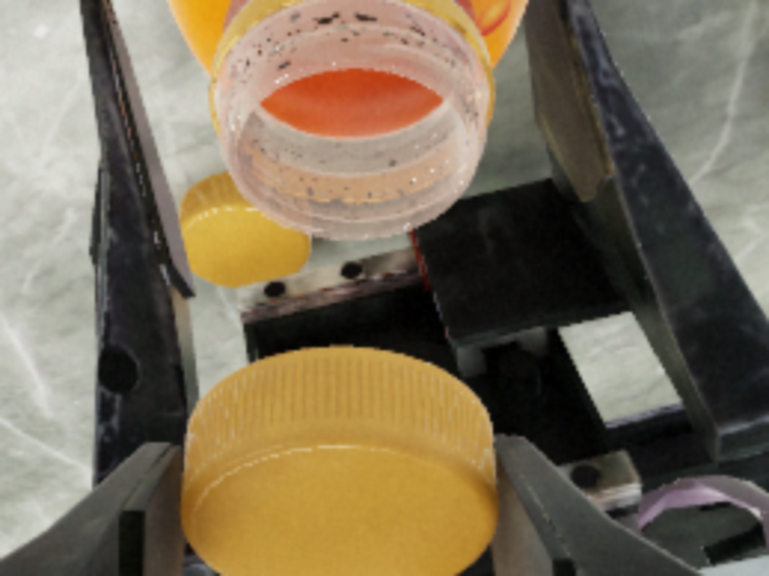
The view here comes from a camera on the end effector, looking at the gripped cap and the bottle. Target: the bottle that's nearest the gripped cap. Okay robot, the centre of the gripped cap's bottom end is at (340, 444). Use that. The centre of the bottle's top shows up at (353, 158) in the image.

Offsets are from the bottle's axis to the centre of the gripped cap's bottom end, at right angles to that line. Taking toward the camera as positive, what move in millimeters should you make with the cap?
22.8 mm

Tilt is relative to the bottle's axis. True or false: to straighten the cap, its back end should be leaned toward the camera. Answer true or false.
false

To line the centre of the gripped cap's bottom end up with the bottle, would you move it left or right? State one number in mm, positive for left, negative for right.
-2.4

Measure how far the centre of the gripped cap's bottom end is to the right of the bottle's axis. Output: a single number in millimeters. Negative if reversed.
-2.4
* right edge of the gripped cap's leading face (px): (492, 442)
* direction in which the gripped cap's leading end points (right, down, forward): [-0.01, -0.69, 0.72]
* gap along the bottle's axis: 30.7 mm
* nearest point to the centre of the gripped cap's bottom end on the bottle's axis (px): (357, 344)
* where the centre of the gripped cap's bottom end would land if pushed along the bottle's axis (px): (338, 266)
